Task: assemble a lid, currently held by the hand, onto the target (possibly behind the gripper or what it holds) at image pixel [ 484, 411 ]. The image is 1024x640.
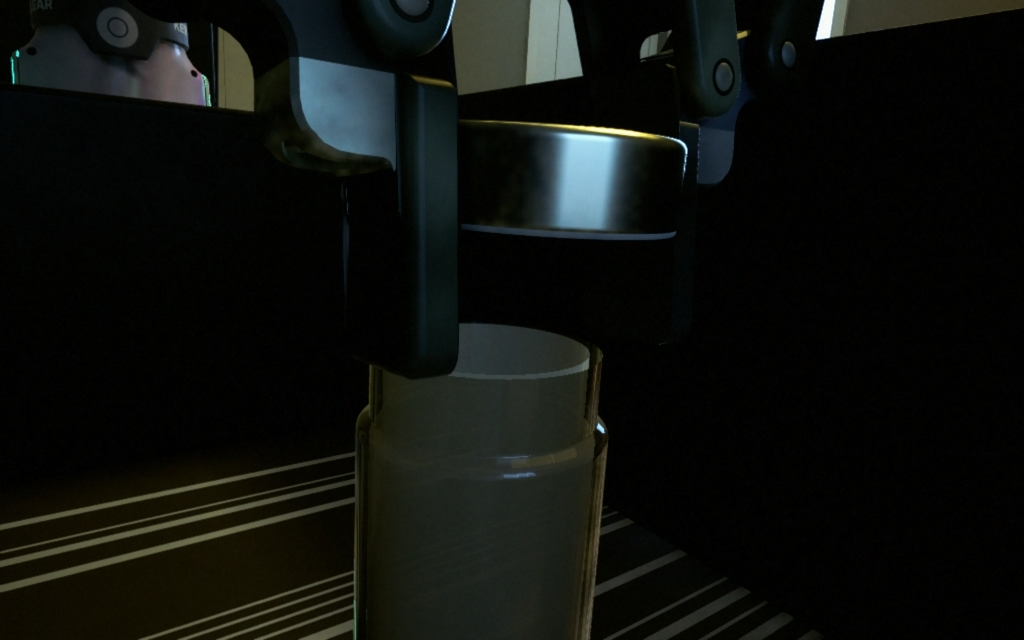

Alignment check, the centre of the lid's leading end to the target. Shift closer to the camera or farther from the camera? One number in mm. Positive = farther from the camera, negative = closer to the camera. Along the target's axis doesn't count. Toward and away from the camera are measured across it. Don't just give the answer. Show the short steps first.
Lower end at (533, 223), target at (484, 411)
Gap along the axis ≈ 33.4 mm
Pushed straight on, it lands at (521, 422)
Its miss has a component of 8.8 px closer to the camera
Scale that way ≈ 2.03 px/mm
Offset = 8.8 / 2.03 = 4.3 mm
=> 4.3
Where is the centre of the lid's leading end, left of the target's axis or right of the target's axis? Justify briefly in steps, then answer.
Lower end at (533, 223), target at (484, 411)
Gap along the axis ≈ 33.4 mm
Pushed straight on, it lands at (521, 422)
Its miss has a component of 37.6 px right
Scale that way ≈ 5.78 px/mm
Offset = 37.6 / 5.78 = 6.5 mm
=> right
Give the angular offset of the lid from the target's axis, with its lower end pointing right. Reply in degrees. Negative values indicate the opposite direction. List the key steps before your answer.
Lower end at (533, 223)
10 mm back along its center line: (538, 159)
If it were straight, that would be at (538, 159)
The difference has a component of 0.6 px right
At about 6.42 px/mm, that's 0.6 / 6.42 = 0.1 mm
Its upper end leans asin(0.1 / 10) = 1° that way, so its lower end points left
=> -1
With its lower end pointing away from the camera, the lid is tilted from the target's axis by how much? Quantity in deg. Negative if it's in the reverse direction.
1
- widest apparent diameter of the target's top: 246 px
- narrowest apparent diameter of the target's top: 85 px
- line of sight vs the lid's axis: 86 deg
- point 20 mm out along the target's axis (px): (489, 300)
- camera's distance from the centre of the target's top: 11.3 cm
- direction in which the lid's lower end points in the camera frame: [-0.07, 0.97, 0.22]
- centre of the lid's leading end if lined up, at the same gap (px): (494, 220)
